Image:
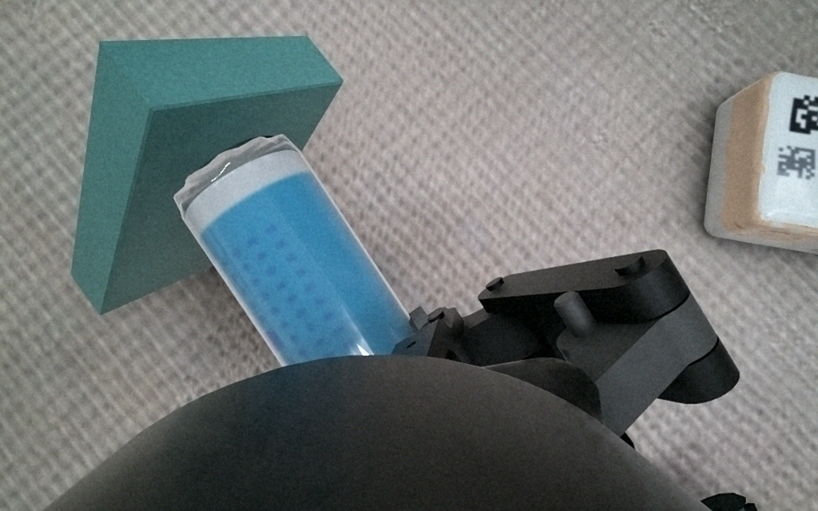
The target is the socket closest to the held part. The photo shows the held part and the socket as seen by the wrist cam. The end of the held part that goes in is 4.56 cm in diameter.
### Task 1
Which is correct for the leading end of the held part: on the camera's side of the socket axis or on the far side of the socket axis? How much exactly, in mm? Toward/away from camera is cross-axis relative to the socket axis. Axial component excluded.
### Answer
Camera's side, 25 mm
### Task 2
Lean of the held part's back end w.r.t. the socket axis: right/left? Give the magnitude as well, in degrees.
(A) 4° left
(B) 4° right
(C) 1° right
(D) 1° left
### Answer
A
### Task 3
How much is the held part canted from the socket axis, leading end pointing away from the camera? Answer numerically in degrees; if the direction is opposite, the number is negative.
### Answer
-8
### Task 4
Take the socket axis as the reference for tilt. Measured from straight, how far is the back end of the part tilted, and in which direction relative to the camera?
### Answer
8°, away from the camera
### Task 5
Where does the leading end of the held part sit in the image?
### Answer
[233, 169]
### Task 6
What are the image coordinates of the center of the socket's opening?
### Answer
[236, 176]
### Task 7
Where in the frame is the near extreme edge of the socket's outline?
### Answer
[218, 153]
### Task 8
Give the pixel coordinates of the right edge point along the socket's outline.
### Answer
[285, 144]
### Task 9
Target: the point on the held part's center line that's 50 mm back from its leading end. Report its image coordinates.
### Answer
[313, 289]
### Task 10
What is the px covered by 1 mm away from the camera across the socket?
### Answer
1.1
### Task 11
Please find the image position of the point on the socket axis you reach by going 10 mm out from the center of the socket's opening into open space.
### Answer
[251, 196]
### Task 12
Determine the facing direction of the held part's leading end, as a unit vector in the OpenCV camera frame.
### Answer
[-0.55, -0.84, -0.04]
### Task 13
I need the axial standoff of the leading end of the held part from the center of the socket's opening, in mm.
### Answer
9 mm
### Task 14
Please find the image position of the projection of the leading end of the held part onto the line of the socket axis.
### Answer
[249, 193]
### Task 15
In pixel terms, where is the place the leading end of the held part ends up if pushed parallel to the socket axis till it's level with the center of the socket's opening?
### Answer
[218, 150]
